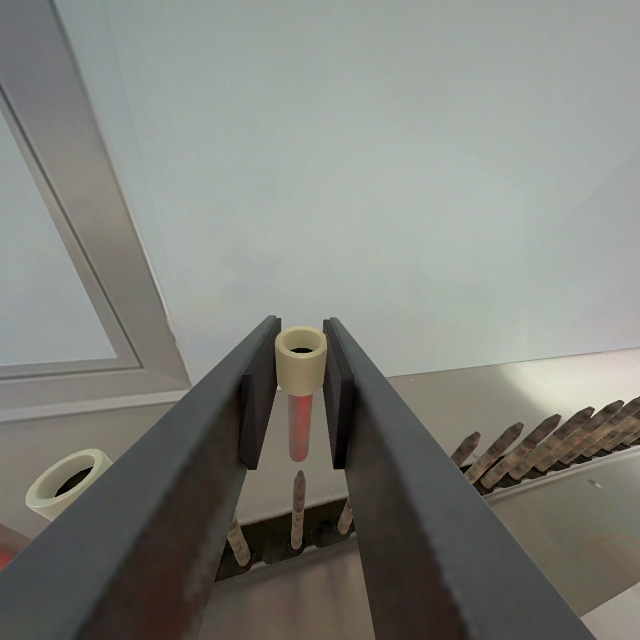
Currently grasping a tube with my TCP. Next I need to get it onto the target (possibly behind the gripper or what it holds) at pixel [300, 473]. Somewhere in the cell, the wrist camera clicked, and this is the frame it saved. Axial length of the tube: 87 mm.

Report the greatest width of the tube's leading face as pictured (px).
21 px

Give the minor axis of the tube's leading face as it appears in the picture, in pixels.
19 px

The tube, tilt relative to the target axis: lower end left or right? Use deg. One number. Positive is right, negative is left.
0

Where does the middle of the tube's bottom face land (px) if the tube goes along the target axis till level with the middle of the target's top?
[297, 468]

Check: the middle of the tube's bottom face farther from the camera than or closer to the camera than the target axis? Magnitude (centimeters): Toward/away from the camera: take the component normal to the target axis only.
farther, 0.29 cm

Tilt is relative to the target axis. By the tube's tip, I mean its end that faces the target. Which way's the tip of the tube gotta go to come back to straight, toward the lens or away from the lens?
Toward

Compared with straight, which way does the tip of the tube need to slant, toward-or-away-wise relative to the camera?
Toward the camera

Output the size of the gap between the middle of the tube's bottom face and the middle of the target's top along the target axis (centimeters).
2.23 cm

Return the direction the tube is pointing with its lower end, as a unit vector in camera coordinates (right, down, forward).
[-0.07, 0.86, 0.50]

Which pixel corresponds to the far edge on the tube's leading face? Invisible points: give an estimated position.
[299, 440]

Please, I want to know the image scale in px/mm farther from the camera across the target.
1.8

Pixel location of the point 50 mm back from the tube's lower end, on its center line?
[300, 399]

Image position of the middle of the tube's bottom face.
[298, 451]
